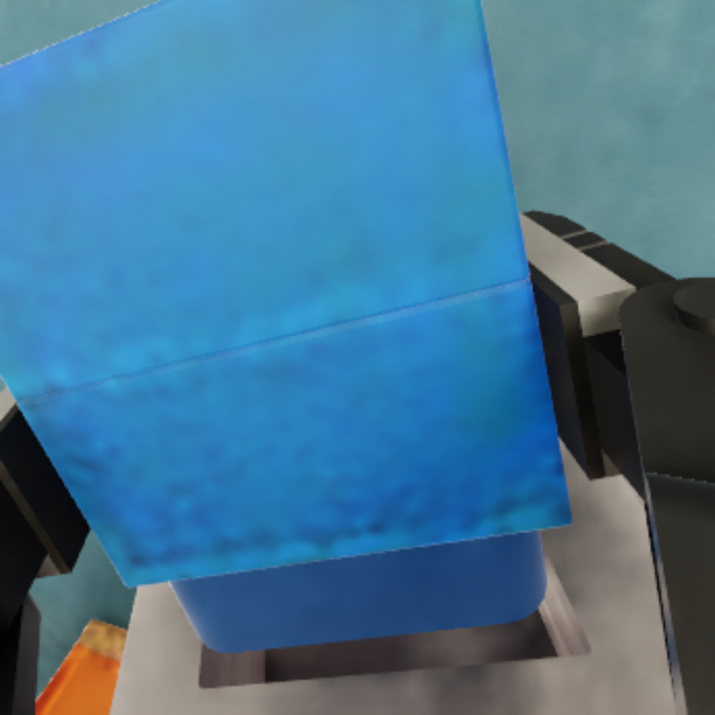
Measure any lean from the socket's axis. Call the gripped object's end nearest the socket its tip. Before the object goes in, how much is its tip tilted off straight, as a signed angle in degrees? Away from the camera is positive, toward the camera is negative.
-7°
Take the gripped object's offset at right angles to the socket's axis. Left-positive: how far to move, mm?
-1 mm
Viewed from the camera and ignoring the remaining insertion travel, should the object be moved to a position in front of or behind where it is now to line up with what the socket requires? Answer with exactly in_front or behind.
behind
